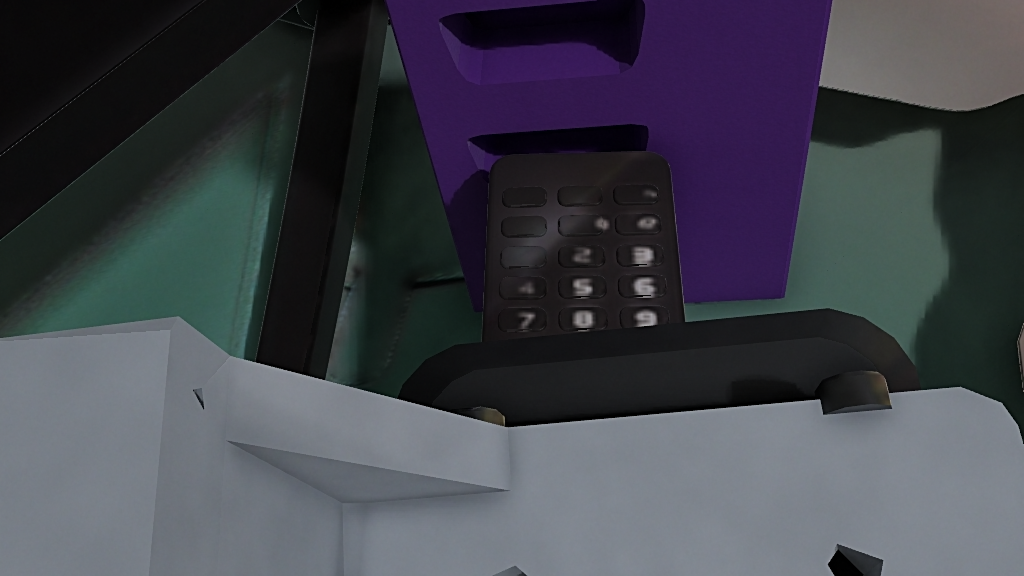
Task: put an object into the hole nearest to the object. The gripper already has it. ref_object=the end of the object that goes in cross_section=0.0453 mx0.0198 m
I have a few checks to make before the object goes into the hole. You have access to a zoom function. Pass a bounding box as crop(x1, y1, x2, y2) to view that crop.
crop(360, 0, 770, 410)
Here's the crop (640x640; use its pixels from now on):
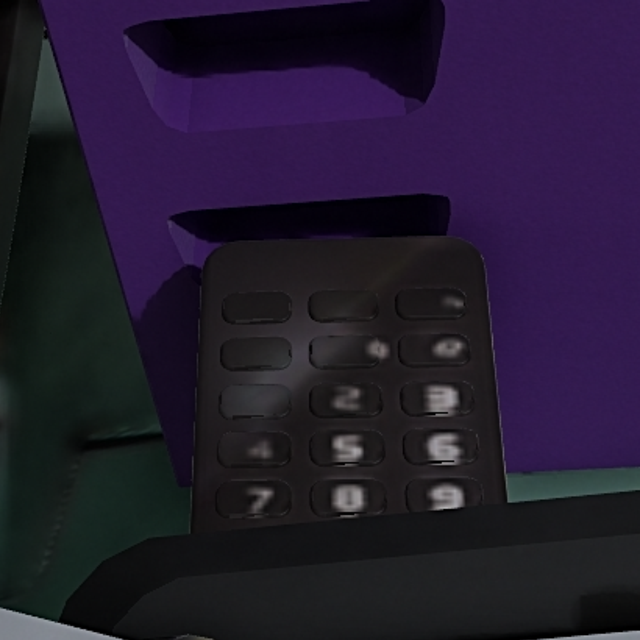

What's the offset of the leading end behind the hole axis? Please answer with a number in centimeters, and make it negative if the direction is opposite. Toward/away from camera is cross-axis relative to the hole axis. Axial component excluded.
0.19

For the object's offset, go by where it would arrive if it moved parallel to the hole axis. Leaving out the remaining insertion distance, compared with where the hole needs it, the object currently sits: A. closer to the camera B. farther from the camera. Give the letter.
B

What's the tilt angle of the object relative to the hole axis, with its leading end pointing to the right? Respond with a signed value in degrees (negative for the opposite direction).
-1

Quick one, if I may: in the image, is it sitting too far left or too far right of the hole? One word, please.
right

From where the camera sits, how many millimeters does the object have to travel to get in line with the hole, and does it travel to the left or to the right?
5.0 mm, to the left

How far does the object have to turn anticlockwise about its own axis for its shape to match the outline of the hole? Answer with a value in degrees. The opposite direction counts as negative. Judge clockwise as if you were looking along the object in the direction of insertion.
5

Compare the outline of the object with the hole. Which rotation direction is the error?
Clockwise

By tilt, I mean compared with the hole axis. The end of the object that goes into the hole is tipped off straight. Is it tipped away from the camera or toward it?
toward

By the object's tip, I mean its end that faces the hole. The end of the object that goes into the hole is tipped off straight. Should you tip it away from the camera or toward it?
away
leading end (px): (341, 271)
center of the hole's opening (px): (311, 248)
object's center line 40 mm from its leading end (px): (346, 474)
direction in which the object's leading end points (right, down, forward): [0.02, -0.84, 0.55]
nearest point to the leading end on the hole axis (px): (311, 262)
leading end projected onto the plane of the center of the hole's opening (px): (341, 256)
